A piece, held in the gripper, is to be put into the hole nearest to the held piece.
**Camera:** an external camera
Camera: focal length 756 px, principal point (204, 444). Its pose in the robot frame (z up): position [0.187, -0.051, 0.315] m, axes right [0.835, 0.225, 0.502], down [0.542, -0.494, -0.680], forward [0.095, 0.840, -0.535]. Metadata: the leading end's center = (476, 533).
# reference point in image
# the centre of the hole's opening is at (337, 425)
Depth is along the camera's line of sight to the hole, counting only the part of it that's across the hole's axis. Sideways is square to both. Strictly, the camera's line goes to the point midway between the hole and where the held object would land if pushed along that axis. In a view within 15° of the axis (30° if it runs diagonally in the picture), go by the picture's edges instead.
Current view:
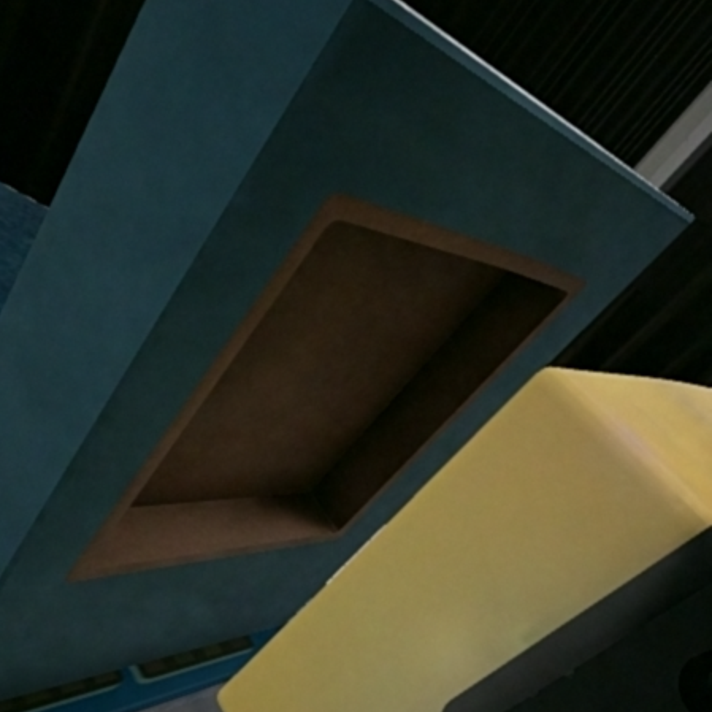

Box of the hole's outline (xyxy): [83, 212, 571, 570]
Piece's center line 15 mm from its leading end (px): (540, 611)
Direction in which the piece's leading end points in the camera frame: [-0.47, -0.73, 0.49]
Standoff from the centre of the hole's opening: 31 mm
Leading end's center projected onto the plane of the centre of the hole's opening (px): (363, 396)
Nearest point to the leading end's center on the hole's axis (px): (443, 561)
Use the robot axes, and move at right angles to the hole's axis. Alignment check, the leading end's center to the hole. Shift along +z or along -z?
-z
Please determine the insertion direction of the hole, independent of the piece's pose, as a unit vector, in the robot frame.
[-0.75, 0.66, 0.00]
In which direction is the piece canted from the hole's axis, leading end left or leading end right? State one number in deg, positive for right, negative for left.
0
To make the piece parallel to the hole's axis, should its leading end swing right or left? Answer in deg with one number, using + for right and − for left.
0
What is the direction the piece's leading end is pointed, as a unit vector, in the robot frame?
[-0.74, 0.67, 0.00]
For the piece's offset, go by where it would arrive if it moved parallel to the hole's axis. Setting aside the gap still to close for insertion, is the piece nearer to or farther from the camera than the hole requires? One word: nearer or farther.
nearer
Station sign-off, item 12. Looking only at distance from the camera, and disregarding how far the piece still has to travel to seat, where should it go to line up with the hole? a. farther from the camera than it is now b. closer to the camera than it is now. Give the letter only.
a
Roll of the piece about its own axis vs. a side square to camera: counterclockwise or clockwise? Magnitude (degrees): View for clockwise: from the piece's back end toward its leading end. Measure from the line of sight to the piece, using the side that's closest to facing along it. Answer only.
Counterclockwise, 25 deg
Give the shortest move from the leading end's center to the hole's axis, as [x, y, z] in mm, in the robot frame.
[-0.2, -0.2, -7.6]
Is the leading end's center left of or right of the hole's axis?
Right
